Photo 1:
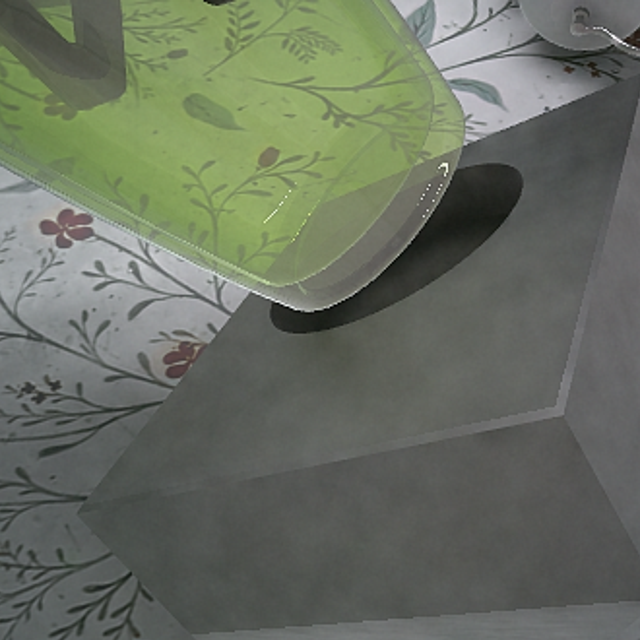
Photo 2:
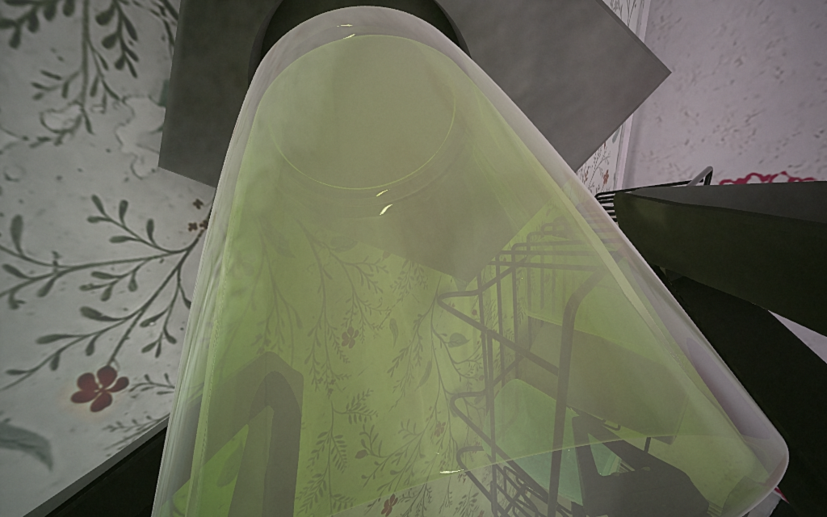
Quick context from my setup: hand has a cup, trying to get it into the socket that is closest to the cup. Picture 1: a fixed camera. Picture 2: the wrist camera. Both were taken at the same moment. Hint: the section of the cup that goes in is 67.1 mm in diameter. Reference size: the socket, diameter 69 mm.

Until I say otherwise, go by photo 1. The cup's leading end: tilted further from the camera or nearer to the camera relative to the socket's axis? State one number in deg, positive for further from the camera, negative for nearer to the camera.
8

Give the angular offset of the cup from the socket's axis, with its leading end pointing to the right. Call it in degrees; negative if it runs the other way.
18

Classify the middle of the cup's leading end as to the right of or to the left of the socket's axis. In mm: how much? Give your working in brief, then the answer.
Leading end at (371, 204), socket at (391, 242)
Gap along the axis ≈ 10.7 mm
Pushed straight in, it lands at (393, 241)
Its miss has a component of 2.4 px to the right
Scale that way ≈ 4.15 px/mm
Offset = 2.4 / 4.15 = 0.6 mm
Final answer: Right, 0.6 mm
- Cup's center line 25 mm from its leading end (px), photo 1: (290, 136)
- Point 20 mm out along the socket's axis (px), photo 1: (349, 171)
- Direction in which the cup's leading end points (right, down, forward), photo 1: [0.70, 0.51, 0.51]
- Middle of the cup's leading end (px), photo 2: (366, 124)
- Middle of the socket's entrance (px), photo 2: (367, 113)
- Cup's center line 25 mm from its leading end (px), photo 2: (383, 190)
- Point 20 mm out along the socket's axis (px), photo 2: (368, 139)
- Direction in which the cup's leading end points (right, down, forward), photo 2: [-0.23, -0.85, 0.46]
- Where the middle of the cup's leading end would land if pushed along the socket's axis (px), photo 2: (366, 111)

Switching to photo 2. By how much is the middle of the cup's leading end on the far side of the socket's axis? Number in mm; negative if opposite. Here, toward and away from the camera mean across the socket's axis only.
-0.6

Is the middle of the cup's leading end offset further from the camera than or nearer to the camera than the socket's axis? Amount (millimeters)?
Nearer, 0.6 mm
